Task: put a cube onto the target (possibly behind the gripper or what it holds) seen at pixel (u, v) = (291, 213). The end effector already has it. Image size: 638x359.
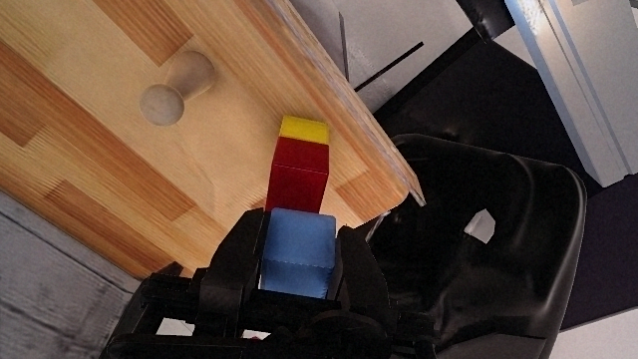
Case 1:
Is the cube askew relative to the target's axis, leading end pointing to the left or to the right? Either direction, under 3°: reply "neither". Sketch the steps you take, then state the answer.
Leading end at (300, 231)
20 mm back along its center line: (296, 265)
If it were straight, that would be at (298, 262)
The difference has a component of 0.8 px to the left
At about 2.25 px/mm, that's 0.8 / 2.25 = 0.4 mm
Its back end leans asin(0.4 / 20) = 1° that way, so its leading end points to the right
So: neither
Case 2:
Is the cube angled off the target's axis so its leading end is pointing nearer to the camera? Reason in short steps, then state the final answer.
If it were straight, the cube would be seen about 43° from end-on
It's seen about 50° from end-on
Its back end leans 50 - 43 = 7° further from the camera, so its leading end points nearer to the camera
So: yes
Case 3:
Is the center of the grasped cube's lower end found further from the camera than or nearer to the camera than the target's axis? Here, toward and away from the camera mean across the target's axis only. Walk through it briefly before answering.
Leading end at (300, 231), target at (291, 213)
Gap along the axis ≈ 22.0 mm
Pushed straight on, it lands at (303, 203)
Its miss has a component of 10.9 px nearer to the camera
Scale that way ≈ 1.43 px/mm
Offset = 10.9 / 1.43 = 7.6 mm
So: nearer
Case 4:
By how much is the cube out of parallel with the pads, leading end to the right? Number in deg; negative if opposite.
0
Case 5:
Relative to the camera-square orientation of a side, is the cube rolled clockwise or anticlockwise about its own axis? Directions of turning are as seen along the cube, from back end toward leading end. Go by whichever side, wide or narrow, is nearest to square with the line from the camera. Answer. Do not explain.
clockwise
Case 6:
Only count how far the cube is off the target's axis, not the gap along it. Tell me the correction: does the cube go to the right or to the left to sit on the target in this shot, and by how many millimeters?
To the left, 5.7 millimeters
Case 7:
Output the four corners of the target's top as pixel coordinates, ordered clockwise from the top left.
(271, 162), (329, 172), (308, 255), (259, 247)
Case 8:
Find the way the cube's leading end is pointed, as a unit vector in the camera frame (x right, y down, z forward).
[0.05, -0.67, 0.74]
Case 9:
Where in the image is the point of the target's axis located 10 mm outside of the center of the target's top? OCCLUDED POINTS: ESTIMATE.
(290, 225)
